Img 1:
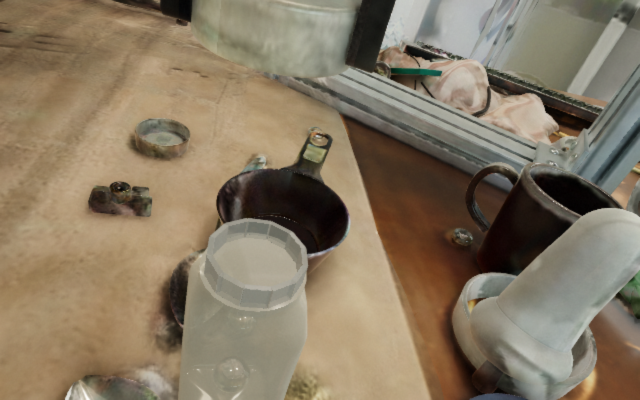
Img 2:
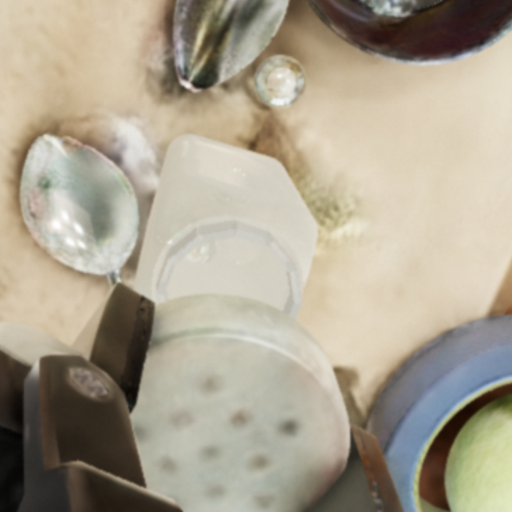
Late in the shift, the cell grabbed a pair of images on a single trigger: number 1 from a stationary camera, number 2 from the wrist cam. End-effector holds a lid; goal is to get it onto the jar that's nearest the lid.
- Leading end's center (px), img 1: [274, 45]
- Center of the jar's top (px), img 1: [258, 251]
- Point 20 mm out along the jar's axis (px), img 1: [269, 206]
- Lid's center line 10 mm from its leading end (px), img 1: [281, 4]
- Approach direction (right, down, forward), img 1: [-0.25, 0.78, 0.57]
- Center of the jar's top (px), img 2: [229, 299]
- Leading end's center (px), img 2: [213, 402]
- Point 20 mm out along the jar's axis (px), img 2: [233, 330]
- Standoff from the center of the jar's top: 68.6 mm
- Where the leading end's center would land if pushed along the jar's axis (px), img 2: [205, 274]
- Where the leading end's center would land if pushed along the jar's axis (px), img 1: [237, 240]
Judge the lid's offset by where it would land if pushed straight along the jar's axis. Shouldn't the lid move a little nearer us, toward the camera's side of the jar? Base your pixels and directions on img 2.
No
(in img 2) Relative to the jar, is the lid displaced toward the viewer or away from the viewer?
Toward the viewer
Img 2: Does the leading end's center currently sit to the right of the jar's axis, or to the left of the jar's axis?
Left
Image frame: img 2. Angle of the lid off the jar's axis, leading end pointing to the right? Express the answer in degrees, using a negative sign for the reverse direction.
1.4
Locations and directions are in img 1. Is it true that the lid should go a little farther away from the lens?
No
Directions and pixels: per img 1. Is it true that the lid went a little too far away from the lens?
Yes
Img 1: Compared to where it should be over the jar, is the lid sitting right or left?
left
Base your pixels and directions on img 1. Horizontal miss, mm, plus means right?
-8.1 mm
